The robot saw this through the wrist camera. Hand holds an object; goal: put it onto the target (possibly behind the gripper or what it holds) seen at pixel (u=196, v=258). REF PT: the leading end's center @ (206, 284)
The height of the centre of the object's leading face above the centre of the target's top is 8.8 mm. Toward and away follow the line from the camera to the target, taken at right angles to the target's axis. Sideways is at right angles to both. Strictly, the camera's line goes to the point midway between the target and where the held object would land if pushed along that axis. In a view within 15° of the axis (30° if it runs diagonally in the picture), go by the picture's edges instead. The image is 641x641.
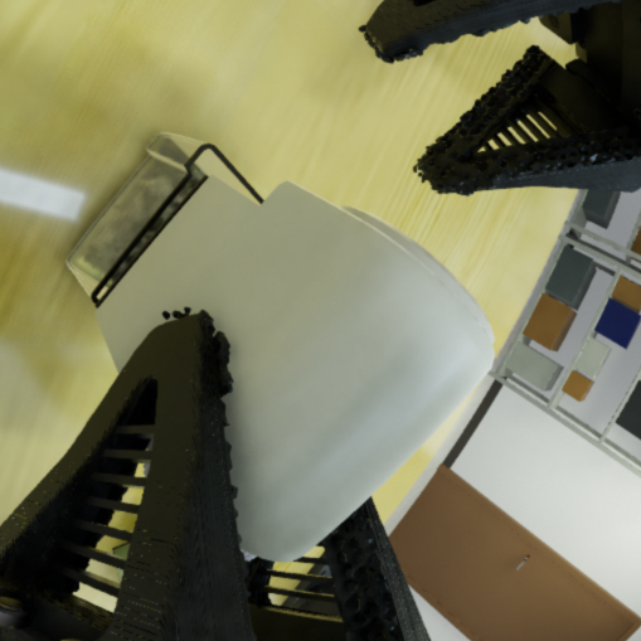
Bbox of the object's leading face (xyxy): [92, 171, 304, 374]
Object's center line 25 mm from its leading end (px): (244, 329)
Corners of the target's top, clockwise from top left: (209, 137), (290, 228), (186, 357), (81, 296)
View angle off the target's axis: 39 degrees
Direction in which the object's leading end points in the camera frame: [-0.45, -0.45, 0.77]

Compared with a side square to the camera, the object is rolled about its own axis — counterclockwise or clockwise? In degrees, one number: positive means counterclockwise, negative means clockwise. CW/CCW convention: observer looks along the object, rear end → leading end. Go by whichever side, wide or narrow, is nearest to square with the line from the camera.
10

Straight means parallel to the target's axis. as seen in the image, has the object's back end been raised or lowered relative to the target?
it's been lowered.

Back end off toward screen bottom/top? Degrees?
Toward screen bottom, 5°

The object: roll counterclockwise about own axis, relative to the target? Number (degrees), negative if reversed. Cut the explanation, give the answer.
1

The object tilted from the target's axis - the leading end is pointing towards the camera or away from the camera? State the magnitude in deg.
6 degrees away

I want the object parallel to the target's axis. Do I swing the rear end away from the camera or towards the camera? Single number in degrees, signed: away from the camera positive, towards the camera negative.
6
